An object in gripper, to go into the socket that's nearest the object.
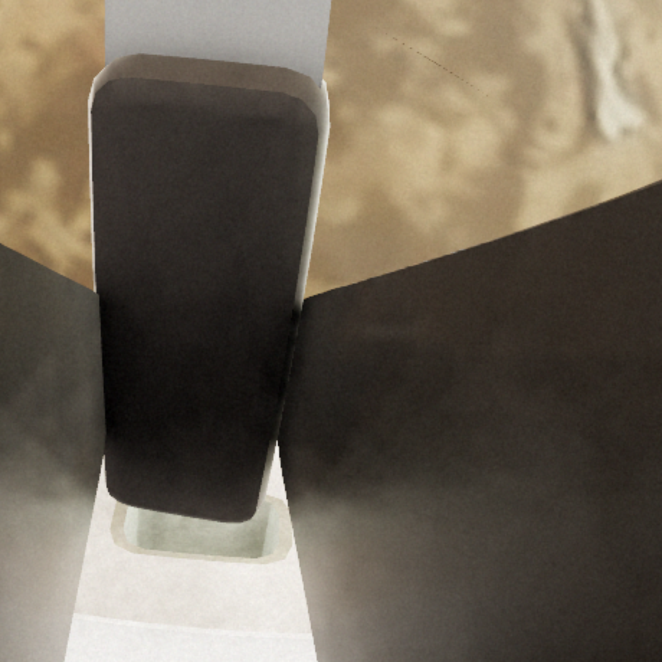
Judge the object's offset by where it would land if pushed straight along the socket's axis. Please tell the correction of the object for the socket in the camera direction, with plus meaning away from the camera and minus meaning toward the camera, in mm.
+1.9 mm

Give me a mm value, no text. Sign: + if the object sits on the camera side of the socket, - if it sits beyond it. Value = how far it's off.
1.9

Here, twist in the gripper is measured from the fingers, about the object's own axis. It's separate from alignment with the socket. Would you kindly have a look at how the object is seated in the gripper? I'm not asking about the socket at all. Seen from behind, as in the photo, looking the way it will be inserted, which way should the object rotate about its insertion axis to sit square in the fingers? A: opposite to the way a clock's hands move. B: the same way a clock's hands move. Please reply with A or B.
A

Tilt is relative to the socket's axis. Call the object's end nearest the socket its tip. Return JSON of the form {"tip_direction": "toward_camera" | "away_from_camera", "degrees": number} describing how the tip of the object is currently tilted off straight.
{"tip_direction": "away_from_camera", "degrees": 10}

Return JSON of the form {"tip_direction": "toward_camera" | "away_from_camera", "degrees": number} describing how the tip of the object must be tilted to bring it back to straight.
{"tip_direction": "toward_camera", "degrees": 10}

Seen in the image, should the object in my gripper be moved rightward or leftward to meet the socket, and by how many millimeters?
Rightward, 2.6 mm

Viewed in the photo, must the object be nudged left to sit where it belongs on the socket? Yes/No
No

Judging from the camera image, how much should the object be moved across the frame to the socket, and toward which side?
2.6 mm toward the right

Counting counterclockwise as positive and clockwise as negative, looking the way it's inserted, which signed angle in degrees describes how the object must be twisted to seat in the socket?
5°

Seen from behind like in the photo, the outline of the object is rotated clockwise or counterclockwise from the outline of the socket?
clockwise

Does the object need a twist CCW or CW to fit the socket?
It needs a 5° twist CCW.
